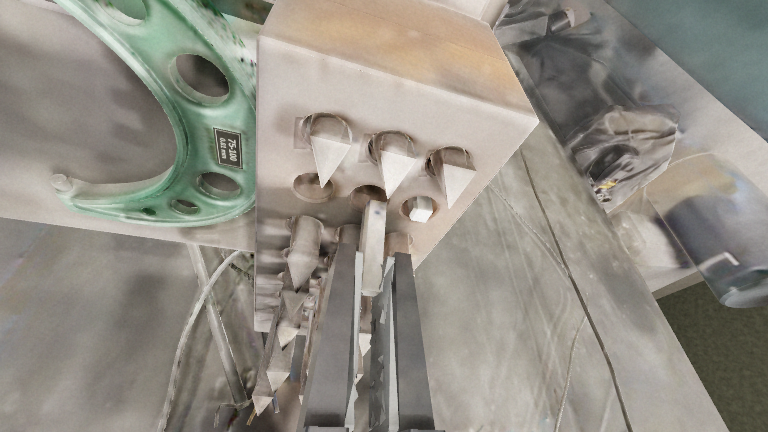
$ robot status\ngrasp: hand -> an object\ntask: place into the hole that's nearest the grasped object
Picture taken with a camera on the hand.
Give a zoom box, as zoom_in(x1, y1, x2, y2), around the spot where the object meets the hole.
zoom_in(290, 170, 440, 320)
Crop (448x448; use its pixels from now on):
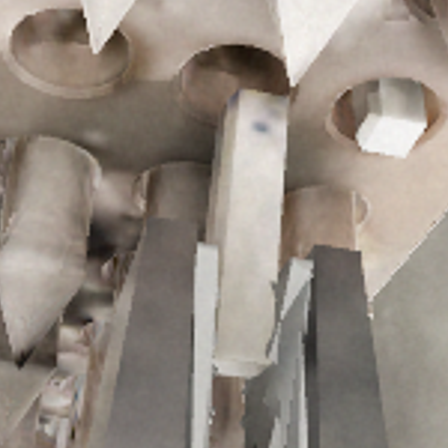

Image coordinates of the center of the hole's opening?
(235, 87)

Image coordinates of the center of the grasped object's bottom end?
(252, 105)

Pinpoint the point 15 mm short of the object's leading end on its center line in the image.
(240, 243)

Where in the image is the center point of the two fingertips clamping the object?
(234, 287)

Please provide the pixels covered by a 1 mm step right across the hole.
9.7

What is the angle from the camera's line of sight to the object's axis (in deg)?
61.0

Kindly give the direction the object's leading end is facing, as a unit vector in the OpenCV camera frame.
[0.06, -0.89, 0.46]

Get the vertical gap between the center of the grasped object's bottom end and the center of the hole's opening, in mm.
2.3

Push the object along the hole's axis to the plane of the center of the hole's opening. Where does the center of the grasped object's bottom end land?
(252, 88)

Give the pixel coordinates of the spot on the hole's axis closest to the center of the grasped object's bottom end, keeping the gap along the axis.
(234, 105)

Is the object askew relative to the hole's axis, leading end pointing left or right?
right

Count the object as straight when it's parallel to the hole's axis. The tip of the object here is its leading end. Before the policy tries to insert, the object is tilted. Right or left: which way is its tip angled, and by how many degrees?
Right, 3.9 degrees

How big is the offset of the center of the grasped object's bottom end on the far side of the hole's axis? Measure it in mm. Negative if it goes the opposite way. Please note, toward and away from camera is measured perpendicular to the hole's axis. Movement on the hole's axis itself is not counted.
0.0

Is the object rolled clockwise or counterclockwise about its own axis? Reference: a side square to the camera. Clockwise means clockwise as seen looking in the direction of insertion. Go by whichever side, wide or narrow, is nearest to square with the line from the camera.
clockwise

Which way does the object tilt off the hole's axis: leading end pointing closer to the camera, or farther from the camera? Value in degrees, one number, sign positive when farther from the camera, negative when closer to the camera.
-10.4
